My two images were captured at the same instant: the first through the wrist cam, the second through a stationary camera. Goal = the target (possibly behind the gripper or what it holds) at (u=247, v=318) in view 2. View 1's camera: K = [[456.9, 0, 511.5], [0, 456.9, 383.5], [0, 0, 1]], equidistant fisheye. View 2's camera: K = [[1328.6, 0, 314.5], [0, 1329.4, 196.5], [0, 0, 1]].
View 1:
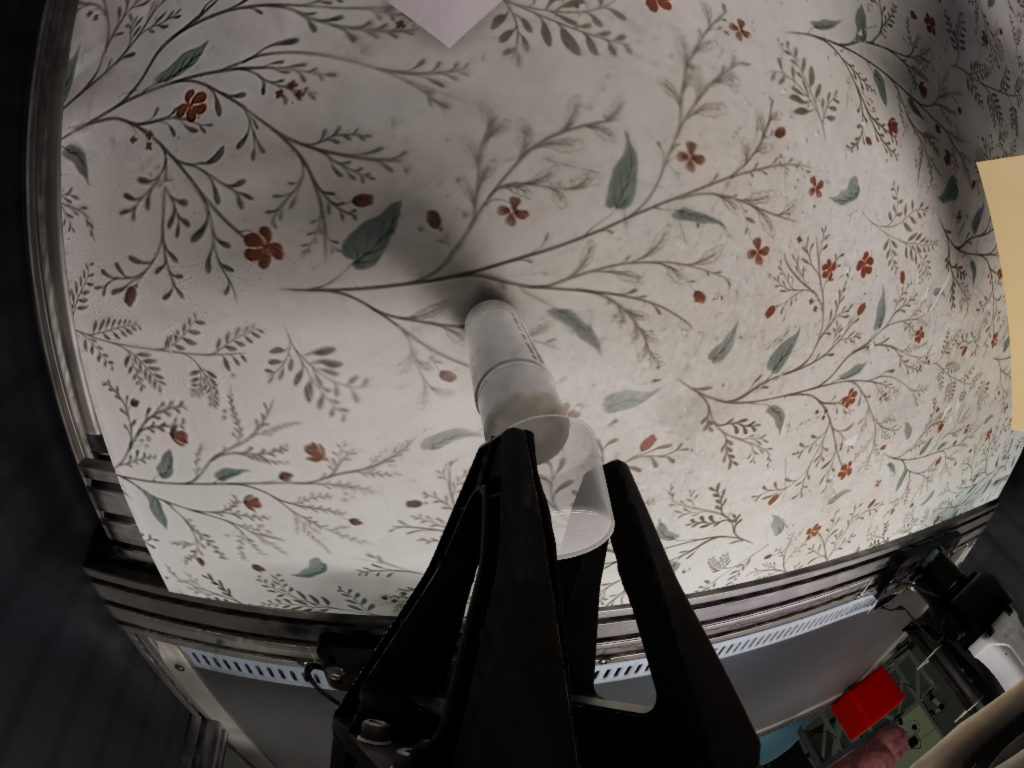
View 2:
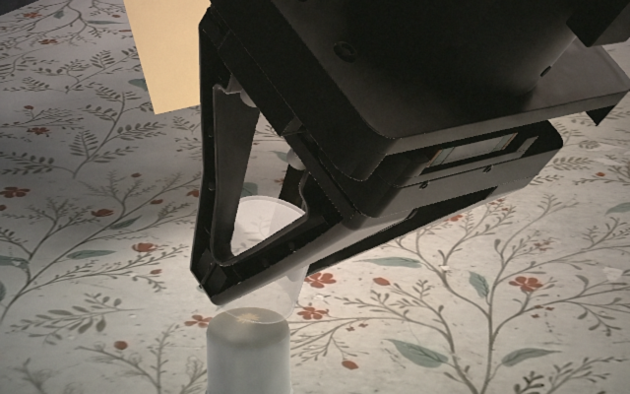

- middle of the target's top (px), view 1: (530, 437)
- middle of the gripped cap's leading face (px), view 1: (545, 448)
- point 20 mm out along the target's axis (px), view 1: (546, 484)
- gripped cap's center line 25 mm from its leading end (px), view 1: (559, 537)
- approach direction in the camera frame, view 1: [-0.15, -0.43, 0.89]
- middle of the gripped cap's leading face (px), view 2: (249, 295)
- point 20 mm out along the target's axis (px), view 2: (246, 252)
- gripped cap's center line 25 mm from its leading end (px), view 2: (275, 220)
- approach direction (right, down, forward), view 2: [0.00, 0.93, 0.36]
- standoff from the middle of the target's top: 5.9 mm
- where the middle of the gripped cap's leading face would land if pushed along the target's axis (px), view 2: (249, 314)
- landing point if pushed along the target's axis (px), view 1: (540, 436)

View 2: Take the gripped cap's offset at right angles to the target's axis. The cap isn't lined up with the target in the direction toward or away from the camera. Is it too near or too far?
Too far

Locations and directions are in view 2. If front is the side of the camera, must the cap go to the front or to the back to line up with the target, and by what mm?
To the front, 2.7 mm.

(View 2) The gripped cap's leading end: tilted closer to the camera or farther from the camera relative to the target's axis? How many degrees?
farther, 9°

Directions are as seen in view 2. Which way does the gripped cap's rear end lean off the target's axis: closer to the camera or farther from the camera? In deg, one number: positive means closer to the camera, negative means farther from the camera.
+9
